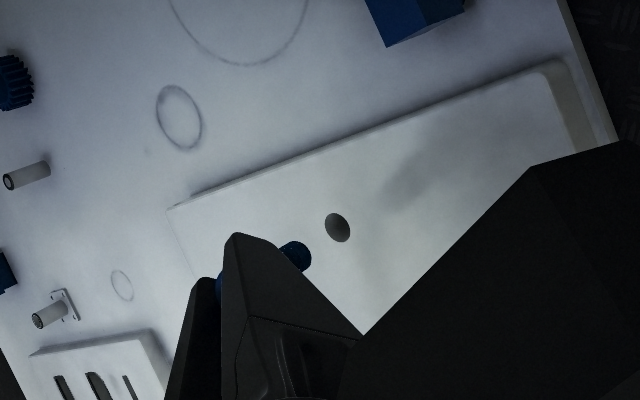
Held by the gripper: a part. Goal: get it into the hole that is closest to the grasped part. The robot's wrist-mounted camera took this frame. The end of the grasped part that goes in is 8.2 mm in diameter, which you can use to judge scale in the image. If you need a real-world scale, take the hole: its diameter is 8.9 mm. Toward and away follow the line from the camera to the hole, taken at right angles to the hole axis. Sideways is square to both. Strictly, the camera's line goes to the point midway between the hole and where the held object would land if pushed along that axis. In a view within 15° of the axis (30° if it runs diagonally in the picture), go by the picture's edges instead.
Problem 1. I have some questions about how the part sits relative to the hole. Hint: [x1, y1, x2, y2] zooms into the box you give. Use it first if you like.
[240, 120, 440, 320]
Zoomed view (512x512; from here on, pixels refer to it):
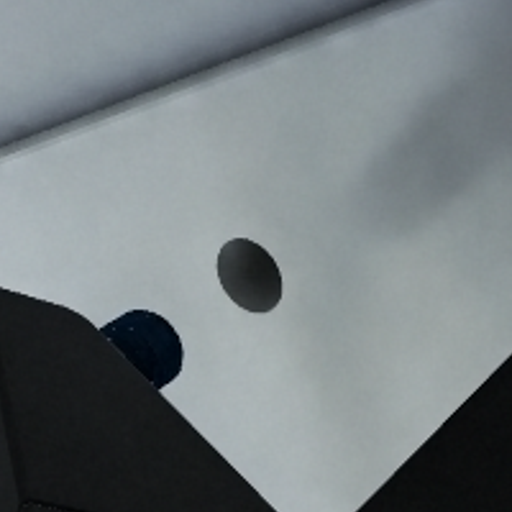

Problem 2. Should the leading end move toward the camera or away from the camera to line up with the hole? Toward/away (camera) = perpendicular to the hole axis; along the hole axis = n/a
away

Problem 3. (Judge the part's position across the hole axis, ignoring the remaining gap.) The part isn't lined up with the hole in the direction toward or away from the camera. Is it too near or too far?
Too near

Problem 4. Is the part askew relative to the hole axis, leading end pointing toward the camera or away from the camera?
away

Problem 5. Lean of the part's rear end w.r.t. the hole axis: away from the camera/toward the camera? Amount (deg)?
14° toward

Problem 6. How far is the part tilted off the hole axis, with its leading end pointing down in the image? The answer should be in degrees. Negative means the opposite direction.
0
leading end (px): (146, 348)
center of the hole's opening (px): (248, 276)
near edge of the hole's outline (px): (272, 260)
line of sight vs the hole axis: 44°
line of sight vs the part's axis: 34°
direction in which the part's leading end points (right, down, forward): [0.44, -0.23, 0.87]
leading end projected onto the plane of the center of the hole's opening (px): (304, 245)
